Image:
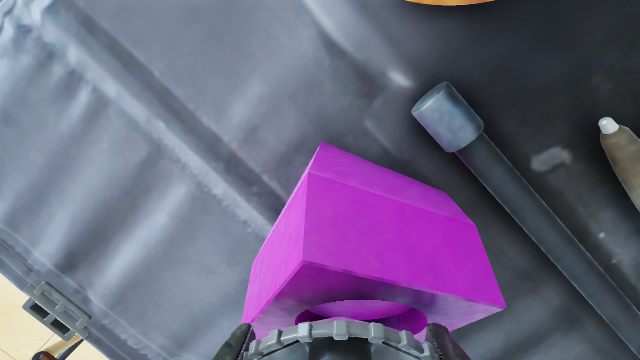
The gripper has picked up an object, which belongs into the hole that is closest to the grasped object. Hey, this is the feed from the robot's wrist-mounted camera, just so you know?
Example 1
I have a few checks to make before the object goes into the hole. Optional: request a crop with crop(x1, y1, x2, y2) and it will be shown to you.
crop(160, 50, 470, 360)
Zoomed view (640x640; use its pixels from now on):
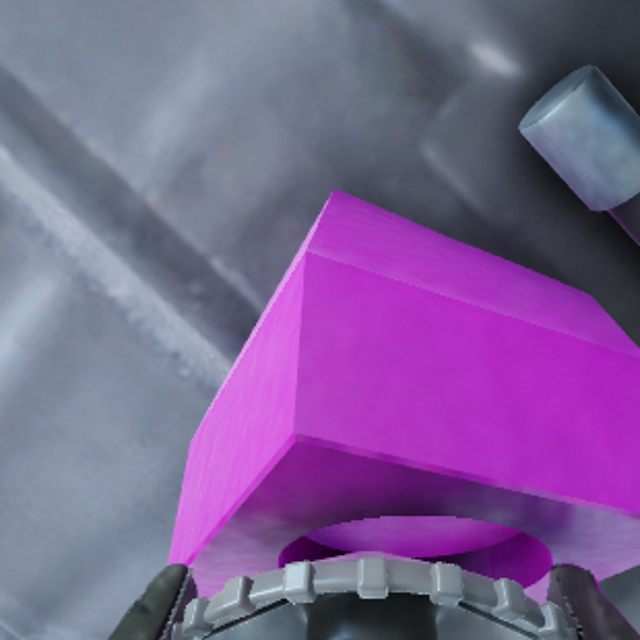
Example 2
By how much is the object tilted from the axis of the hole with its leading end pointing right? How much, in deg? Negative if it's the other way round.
0
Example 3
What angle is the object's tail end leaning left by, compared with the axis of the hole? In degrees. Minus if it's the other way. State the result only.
0
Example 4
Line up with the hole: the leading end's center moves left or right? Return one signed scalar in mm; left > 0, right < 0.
-6.6
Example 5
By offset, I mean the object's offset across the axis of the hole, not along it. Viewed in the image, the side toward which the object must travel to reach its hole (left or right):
Right
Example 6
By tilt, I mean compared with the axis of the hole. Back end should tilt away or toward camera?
away
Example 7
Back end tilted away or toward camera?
toward
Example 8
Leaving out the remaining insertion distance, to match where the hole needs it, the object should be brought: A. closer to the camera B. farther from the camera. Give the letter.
B
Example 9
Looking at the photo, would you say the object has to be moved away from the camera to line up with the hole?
Yes
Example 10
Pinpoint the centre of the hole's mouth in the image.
(412, 568)
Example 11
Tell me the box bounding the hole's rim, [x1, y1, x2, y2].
[277, 515, 552, 607]
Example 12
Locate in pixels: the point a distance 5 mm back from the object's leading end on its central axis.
(370, 604)
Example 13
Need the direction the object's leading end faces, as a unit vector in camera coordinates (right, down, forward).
[0.03, -0.63, 0.78]
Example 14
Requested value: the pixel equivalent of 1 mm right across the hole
6.2
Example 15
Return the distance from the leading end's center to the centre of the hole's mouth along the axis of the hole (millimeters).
3.1 mm
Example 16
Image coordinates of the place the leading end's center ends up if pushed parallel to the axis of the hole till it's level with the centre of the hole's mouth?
(369, 547)
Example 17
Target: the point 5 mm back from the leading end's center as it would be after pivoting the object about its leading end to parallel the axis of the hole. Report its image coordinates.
(370, 606)
